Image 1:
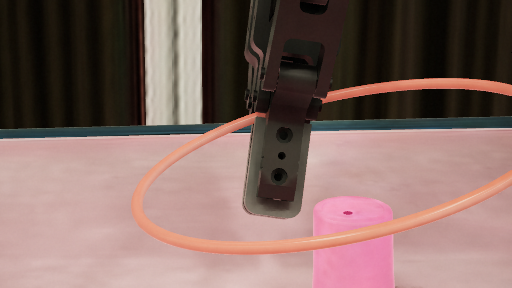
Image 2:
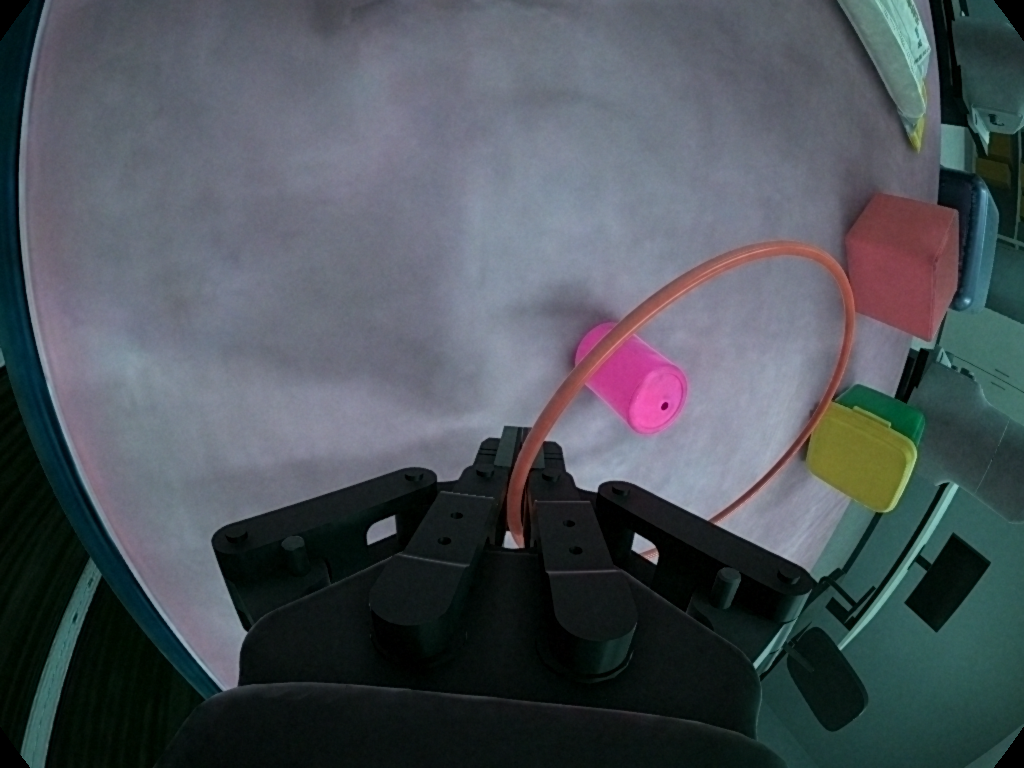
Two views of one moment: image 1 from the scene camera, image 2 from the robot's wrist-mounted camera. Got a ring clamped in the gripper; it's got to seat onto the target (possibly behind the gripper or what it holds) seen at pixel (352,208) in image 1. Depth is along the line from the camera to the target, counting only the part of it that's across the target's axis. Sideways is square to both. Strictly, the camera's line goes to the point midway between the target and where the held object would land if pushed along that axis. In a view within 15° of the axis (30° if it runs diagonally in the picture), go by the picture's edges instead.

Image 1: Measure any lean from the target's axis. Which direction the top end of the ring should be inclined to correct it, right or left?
It should be inclined to the right.
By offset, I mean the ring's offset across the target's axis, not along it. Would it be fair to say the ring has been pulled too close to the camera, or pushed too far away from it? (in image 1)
pulled
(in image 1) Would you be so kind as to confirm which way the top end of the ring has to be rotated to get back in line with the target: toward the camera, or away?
Away
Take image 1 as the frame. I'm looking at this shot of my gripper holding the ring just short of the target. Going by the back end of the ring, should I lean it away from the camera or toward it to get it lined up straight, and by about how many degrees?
Away from the camera, 2°
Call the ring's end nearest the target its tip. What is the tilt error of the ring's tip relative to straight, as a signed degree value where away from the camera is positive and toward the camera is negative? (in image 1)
+2°
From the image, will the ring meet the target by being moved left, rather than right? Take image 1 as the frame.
No
